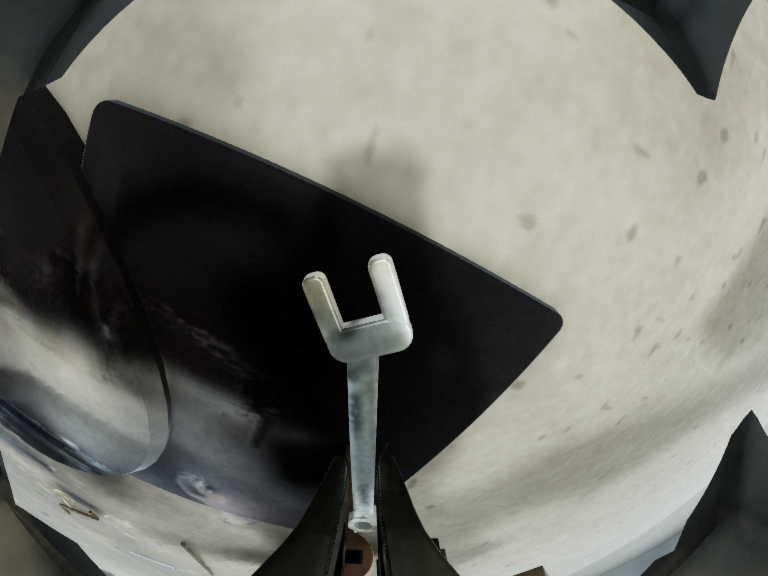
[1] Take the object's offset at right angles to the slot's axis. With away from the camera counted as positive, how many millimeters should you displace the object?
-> -9 mm
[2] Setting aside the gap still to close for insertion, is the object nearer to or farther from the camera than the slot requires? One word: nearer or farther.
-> farther
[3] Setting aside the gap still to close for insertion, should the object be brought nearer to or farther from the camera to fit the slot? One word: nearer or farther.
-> nearer
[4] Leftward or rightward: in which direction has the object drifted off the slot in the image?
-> Rightward
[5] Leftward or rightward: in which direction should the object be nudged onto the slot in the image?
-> Leftward
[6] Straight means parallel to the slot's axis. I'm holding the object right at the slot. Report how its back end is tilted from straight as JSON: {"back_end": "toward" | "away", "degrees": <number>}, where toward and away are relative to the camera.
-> {"back_end": "away", "degrees": 6}
